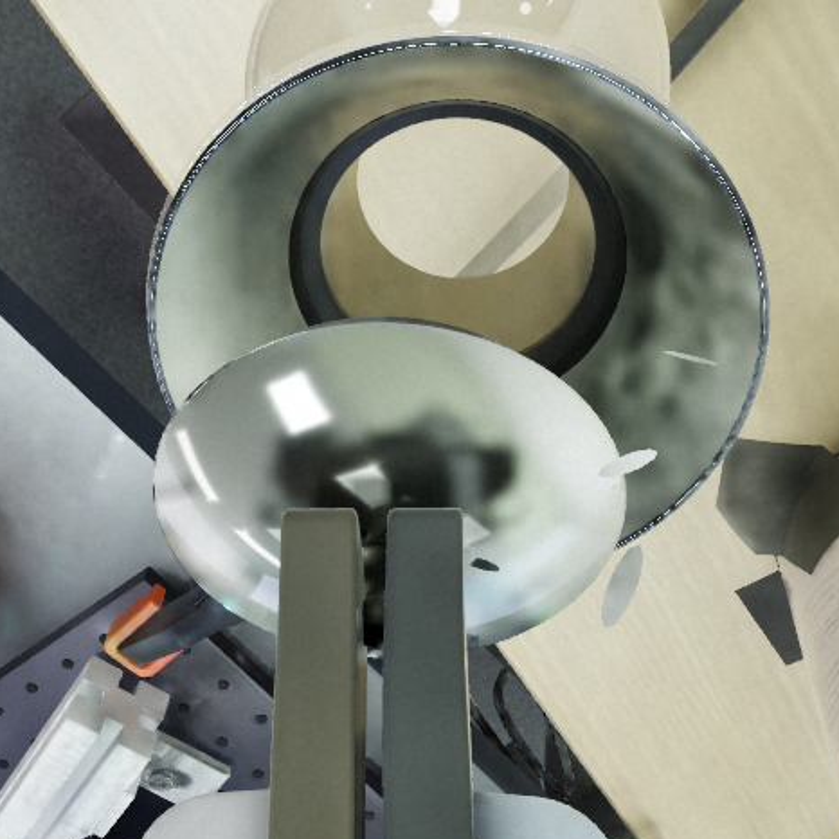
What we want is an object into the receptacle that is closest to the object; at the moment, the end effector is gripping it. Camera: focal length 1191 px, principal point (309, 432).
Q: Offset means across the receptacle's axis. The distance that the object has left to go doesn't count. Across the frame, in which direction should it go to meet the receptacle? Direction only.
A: right
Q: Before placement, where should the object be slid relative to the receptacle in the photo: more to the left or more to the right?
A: It should be slid more to the right.
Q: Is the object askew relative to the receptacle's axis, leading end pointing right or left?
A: Left
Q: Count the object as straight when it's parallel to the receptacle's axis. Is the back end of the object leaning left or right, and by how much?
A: Right, 2°
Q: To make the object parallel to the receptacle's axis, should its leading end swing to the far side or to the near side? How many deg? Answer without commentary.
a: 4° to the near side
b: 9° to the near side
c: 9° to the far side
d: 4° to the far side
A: c
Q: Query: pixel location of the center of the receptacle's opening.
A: (443, 347)
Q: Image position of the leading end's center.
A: (387, 467)
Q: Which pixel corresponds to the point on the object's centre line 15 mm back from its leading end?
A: (382, 566)
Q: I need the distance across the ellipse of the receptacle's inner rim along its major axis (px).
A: 596 px
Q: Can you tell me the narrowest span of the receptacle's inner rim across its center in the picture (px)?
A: 524 px
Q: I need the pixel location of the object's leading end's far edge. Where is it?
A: (377, 594)
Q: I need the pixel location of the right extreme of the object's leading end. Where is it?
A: (584, 479)
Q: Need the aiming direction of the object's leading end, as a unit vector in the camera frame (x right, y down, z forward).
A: [0.08, -0.67, 0.74]
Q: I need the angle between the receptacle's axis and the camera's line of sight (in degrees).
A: 29°
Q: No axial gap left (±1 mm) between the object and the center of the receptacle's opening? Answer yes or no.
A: No
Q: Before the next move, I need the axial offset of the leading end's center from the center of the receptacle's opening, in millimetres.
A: 30 mm
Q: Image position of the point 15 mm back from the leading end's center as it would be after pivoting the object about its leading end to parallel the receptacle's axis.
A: (377, 549)
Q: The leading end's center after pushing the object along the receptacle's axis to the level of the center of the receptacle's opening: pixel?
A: (402, 342)
